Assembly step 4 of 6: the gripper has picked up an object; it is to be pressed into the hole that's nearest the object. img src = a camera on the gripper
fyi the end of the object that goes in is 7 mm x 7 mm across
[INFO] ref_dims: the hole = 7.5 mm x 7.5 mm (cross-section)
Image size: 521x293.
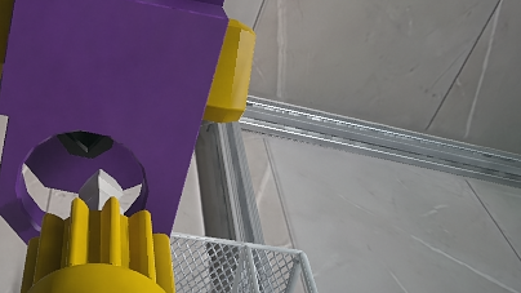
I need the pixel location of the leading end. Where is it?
[100, 179]
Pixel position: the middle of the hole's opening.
[86, 131]
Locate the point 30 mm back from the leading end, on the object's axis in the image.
[98, 283]
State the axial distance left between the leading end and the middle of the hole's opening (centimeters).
3.00 cm
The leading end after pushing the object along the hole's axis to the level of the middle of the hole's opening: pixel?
[103, 118]
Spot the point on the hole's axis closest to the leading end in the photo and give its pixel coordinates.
[81, 194]
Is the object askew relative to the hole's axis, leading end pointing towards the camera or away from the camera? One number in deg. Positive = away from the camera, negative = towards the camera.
-5
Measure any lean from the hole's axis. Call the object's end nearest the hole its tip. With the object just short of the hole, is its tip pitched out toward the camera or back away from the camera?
Out toward the camera
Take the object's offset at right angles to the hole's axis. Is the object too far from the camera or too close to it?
Too close to the camera, by 4.1 mm.
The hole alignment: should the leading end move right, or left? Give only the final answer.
Left
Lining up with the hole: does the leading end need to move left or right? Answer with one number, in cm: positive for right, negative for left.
-0.41
